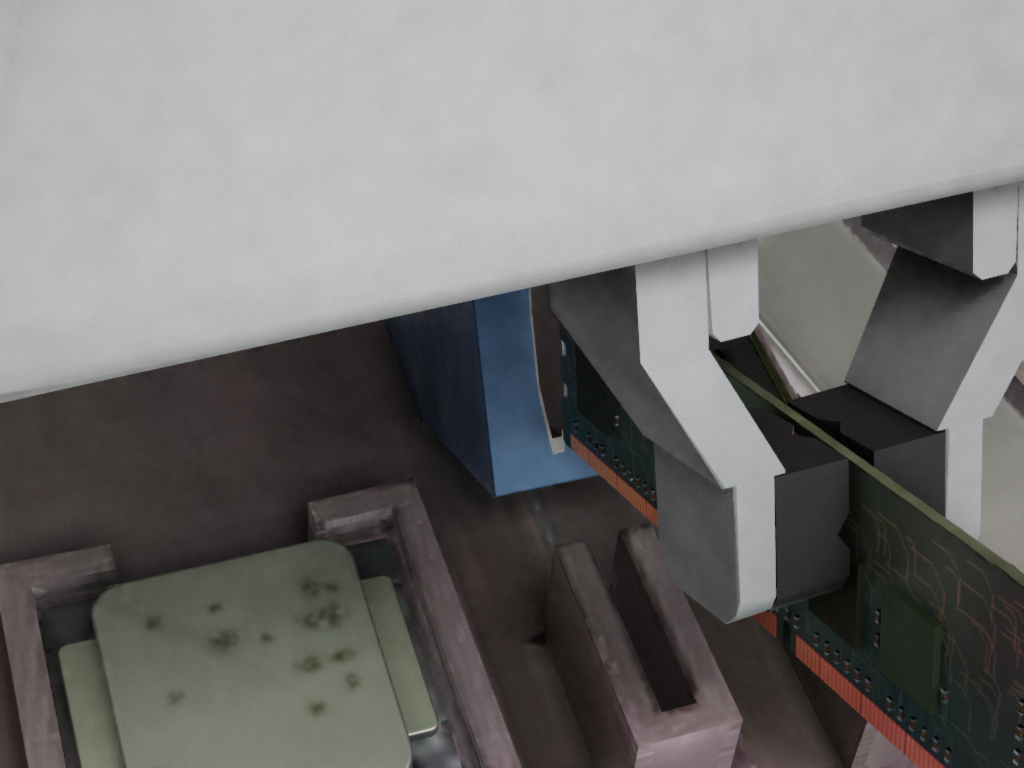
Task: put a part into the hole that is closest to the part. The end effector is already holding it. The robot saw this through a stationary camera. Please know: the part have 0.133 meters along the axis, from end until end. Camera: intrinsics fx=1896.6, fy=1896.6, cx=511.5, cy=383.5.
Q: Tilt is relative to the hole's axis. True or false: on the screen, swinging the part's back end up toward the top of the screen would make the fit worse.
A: False

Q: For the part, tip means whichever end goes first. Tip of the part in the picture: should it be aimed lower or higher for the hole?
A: lower

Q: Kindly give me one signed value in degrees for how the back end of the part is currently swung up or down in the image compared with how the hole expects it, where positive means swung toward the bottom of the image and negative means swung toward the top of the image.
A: +8°

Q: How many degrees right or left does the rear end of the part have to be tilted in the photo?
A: 7° left.

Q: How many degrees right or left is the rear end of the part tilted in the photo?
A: 7° right.

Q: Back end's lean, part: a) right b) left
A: a
